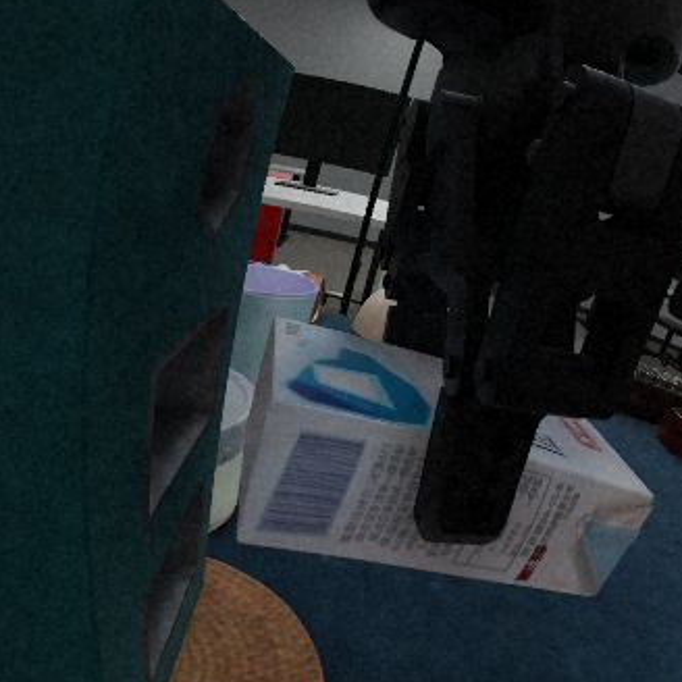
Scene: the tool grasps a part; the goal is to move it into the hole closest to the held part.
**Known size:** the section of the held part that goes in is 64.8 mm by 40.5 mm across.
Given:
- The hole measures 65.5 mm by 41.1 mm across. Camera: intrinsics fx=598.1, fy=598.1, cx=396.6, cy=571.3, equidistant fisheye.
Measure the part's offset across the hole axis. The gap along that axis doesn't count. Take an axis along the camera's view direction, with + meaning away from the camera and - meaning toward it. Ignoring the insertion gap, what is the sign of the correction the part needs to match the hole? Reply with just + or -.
+
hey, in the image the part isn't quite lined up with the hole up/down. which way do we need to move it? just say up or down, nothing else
up
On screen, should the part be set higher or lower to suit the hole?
higher
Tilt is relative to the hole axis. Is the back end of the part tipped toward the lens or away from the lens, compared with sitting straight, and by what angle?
Away from the lens, 11°
